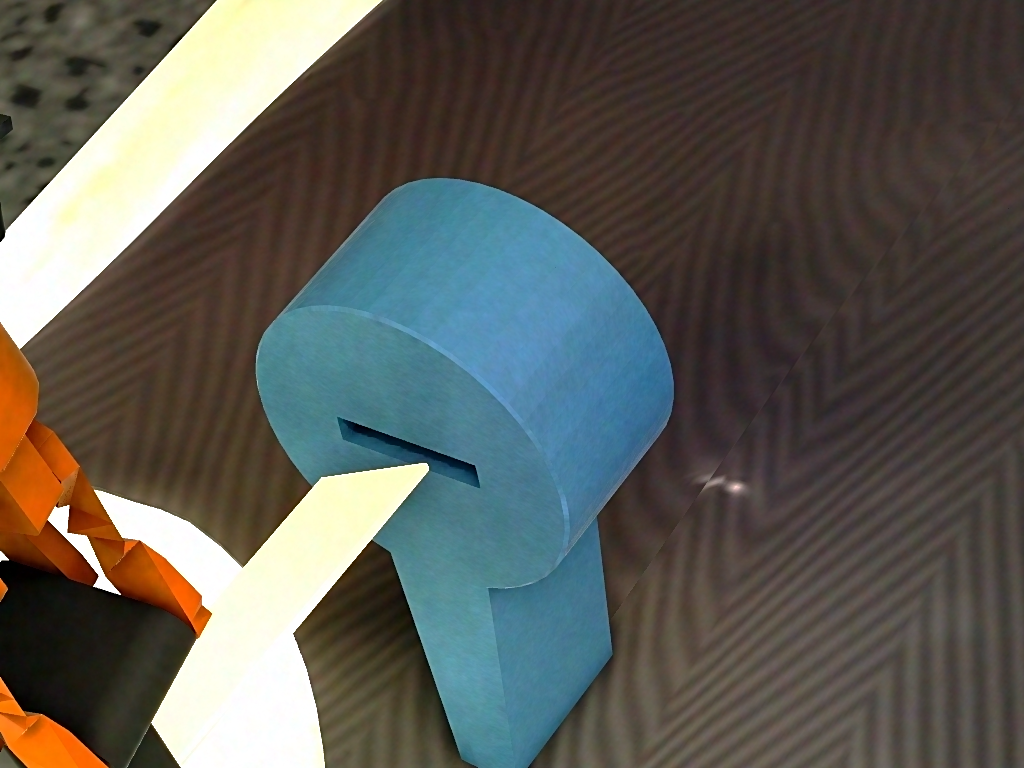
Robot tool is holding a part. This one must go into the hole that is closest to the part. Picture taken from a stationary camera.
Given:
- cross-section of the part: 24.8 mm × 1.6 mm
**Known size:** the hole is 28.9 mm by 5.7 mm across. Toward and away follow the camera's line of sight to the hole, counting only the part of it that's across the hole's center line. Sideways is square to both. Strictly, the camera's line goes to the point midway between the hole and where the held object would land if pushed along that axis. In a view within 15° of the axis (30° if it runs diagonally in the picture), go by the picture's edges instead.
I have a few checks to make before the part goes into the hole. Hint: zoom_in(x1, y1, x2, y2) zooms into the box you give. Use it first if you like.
zoom_in(30, 178, 620, 768)
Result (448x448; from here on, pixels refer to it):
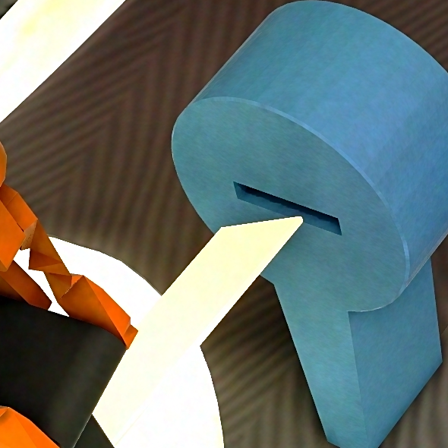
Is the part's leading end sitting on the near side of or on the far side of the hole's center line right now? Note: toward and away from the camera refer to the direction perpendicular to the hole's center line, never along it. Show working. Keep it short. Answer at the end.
Leading end at (262, 223), hole at (287, 208)
Gap along the axis ≈ 5.1 mm
Pushed straight in, it lands at (274, 208)
Its miss has a component of 8.4 px to the far side
Scale that way ≈ 2.29 px/mm
Offset = 8.4 / 2.29 = 3.7 mm
Final answer: far side
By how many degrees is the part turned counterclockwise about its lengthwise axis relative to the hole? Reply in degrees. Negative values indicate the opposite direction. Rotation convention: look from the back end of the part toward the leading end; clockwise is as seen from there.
26
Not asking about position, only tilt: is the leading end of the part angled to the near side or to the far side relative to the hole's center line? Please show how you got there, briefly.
If it were straight, the part would be seen about 59° from end-on
It's seen about 52° from end-on
Its back end leans 59 - 52 = 7° to the near side, so its leading end points to the far side
Final answer: far side
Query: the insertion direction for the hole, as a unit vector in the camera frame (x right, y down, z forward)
[0.53, -0.65, 0.55]
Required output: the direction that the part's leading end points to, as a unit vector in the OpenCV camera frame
[0.49, -0.59, 0.65]
